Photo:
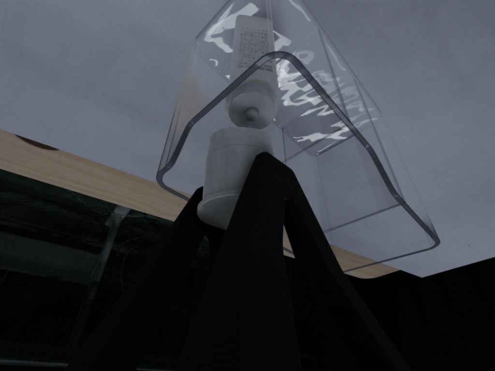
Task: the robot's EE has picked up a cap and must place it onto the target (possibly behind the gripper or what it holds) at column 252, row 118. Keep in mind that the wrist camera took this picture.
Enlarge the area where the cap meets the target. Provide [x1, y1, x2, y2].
[190, 100, 300, 210]
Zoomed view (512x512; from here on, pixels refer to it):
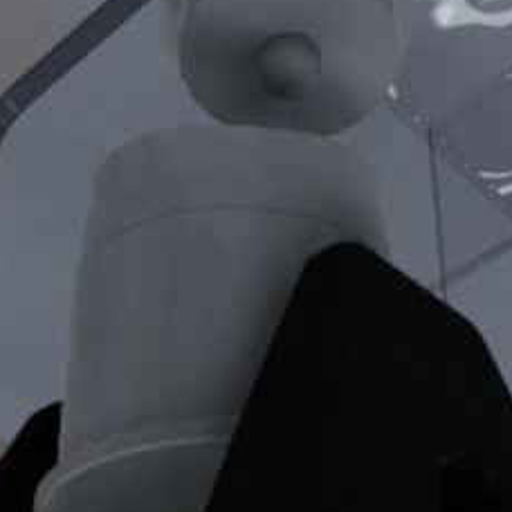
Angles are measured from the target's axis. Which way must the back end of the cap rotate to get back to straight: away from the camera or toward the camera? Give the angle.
Toward the camera, 7°
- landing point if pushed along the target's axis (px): [239, 90]
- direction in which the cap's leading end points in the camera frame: [-0.02, -0.86, 0.51]
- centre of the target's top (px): [288, 87]
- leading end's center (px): [234, 225]
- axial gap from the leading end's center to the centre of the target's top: 16.1 mm
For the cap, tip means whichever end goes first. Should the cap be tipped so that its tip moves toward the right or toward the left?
Its tip should move toward the right.
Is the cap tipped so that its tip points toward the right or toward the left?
Its tip points toward the left.
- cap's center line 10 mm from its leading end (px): [234, 333]
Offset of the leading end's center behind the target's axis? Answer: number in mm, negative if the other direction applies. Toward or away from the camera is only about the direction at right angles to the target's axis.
0.4
